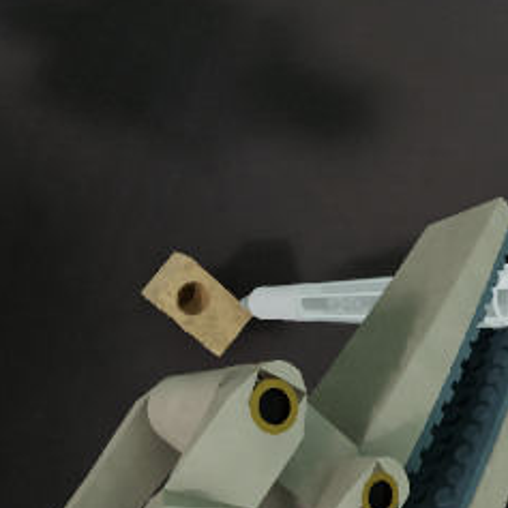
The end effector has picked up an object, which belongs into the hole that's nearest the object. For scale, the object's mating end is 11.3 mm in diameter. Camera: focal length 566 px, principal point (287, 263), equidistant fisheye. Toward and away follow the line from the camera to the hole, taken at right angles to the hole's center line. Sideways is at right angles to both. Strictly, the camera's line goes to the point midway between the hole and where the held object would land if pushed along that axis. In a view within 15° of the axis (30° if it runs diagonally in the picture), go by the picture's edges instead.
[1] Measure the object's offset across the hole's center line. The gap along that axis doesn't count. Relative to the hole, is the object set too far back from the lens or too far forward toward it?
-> Too far back from the lens, 17 mm.

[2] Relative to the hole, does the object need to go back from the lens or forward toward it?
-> Forward toward the lens, 17 mm.

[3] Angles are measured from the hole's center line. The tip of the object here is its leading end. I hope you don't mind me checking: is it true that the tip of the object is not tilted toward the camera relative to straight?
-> Yes

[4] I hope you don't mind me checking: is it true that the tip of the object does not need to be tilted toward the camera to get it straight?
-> No

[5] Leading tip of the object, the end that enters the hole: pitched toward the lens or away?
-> Away

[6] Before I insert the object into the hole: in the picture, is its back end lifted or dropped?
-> Lifted
